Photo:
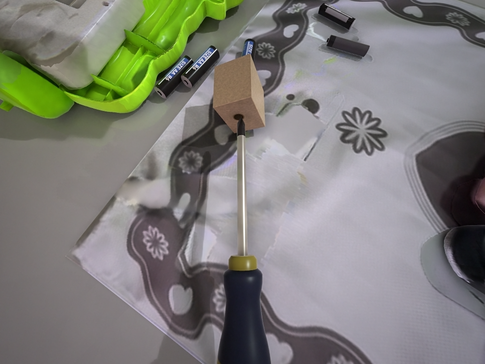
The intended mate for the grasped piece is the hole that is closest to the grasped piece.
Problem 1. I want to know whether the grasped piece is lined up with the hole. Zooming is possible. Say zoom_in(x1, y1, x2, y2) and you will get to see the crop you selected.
zoom_in(210, 80, 310, 180)
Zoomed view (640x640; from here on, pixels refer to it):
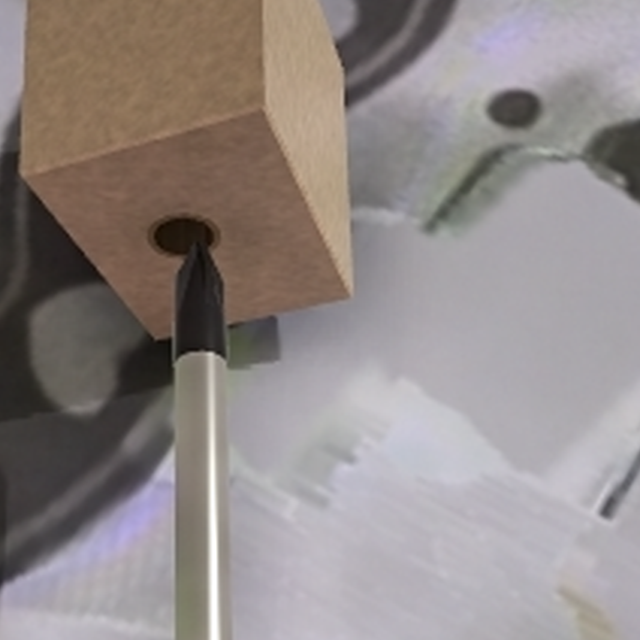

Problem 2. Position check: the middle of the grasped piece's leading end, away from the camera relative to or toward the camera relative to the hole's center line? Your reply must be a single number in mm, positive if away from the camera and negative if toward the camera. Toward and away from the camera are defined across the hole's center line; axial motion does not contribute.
-9

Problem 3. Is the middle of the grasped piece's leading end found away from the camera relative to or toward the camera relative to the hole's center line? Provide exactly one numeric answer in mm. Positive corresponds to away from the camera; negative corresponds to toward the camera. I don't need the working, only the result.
-9

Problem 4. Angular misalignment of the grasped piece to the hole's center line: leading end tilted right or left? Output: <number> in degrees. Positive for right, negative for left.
0

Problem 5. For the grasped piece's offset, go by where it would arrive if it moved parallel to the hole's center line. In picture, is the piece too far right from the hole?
Yes

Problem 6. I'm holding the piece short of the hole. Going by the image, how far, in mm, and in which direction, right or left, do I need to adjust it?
2 mm, left

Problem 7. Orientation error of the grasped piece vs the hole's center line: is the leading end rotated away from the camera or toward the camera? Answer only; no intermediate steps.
away
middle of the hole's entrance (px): (183, 237)
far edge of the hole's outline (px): (184, 255)
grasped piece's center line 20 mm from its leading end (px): (200, 388)
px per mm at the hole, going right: 7.6

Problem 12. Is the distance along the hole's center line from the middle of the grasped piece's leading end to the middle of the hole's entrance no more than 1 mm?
no
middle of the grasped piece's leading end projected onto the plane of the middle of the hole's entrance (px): (199, 192)
